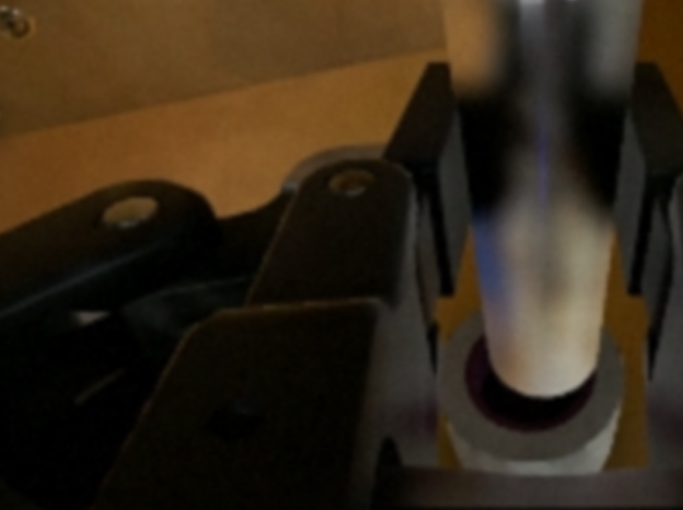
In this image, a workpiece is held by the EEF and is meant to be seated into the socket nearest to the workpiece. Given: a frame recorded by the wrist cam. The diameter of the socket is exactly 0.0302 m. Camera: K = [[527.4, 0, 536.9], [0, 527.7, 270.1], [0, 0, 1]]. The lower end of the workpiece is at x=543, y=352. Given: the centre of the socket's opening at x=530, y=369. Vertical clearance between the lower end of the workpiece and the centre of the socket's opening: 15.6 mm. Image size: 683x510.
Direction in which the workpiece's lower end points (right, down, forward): [0.01, 0.69, 0.73]
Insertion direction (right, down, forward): [0.02, 0.64, 0.77]
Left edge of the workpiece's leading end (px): x=489, y=353
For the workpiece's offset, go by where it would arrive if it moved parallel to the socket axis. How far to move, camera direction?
4.2 mm away from the camera.
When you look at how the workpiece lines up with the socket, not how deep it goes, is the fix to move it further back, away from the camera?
Yes
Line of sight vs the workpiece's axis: 34°
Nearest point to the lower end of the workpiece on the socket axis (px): x=528, y=337
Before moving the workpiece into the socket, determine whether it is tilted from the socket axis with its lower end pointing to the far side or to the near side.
Near side
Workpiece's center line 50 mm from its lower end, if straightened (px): x=541, y=197
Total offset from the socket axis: 5.5 mm
